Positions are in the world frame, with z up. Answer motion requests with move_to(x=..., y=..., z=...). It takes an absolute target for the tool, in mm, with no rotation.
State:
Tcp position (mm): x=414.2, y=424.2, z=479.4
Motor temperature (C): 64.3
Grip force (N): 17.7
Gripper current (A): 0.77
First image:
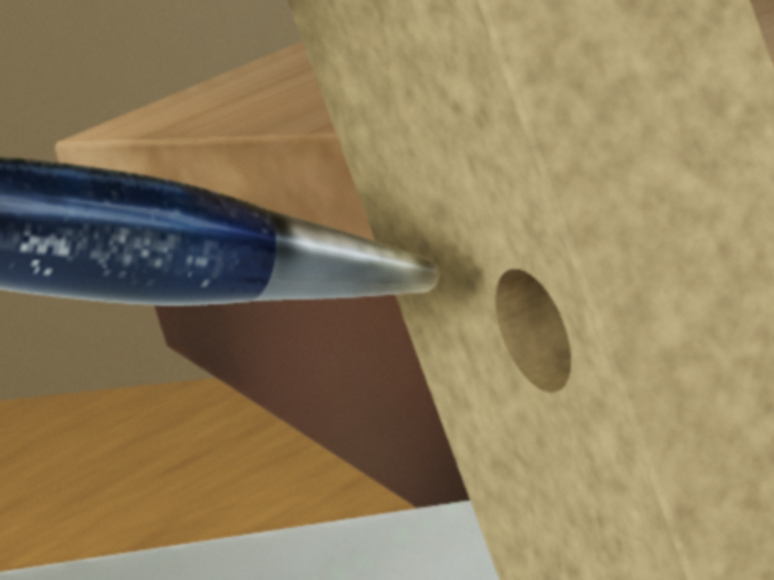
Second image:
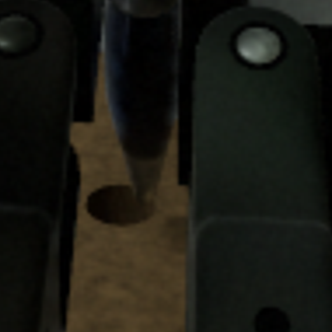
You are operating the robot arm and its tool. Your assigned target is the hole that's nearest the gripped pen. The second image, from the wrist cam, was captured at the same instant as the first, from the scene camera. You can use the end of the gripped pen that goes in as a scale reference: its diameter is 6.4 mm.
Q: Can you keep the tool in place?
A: move_to(x=414.2, y=424.2, z=479.4)
